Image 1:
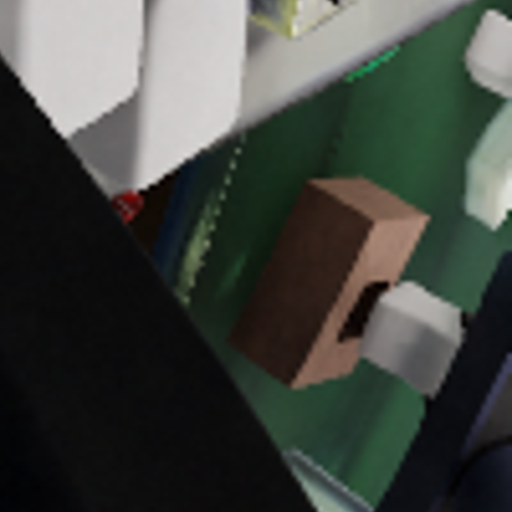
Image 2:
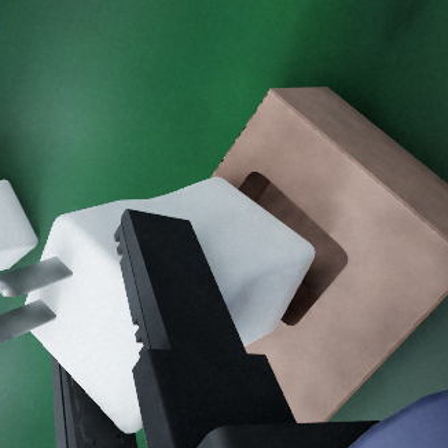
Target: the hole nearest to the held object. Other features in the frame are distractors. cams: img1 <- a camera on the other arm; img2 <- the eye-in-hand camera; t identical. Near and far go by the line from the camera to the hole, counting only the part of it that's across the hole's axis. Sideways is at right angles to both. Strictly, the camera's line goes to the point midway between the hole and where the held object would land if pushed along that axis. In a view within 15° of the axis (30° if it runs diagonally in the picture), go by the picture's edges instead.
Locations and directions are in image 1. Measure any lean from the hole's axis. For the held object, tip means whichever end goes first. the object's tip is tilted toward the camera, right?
yes

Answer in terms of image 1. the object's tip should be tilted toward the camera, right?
no

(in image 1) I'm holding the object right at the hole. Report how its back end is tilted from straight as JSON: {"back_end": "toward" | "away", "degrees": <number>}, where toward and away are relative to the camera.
{"back_end": "away", "degrees": 2}

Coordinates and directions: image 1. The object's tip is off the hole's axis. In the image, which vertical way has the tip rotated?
Down

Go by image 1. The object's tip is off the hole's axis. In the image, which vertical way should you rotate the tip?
Up

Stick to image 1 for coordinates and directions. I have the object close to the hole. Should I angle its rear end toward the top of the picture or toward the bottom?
Bottom

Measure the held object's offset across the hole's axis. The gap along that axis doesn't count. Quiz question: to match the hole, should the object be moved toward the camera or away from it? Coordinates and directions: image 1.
Toward it

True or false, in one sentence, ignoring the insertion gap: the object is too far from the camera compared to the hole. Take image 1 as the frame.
True, it is too far from the camera.

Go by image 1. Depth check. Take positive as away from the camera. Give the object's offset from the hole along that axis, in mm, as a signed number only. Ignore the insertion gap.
+4

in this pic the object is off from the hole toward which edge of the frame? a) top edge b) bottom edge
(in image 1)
a

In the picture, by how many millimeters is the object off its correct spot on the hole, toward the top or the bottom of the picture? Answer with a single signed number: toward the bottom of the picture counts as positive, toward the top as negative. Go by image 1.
-3 mm

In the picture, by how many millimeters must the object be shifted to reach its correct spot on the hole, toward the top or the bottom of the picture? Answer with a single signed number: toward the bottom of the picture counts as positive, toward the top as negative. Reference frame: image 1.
+3 mm
